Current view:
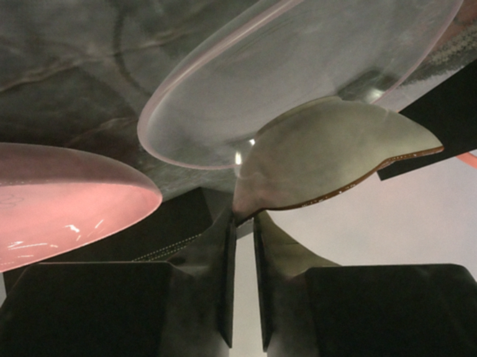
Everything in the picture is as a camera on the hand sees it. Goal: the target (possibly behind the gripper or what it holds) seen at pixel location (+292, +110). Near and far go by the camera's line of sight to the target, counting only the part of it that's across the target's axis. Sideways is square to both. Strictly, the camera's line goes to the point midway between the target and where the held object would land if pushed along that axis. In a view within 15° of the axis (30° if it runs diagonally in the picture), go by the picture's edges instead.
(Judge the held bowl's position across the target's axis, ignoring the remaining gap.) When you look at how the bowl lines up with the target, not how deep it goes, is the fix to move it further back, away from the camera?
No

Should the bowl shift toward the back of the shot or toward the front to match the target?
Toward the front

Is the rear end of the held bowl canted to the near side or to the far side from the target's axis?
Far side

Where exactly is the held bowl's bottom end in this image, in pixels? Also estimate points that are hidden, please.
[295, 121]

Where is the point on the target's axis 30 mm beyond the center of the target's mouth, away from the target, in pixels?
[315, 161]

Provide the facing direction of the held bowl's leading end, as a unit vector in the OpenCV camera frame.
[-0.37, -0.92, 0.13]

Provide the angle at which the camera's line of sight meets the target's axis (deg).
69°

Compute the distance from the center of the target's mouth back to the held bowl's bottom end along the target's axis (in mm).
4 mm

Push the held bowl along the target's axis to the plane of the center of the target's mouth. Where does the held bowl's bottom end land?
[292, 115]

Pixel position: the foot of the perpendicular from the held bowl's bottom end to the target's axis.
[295, 116]

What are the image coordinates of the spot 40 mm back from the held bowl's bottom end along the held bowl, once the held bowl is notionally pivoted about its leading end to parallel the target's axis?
[325, 188]
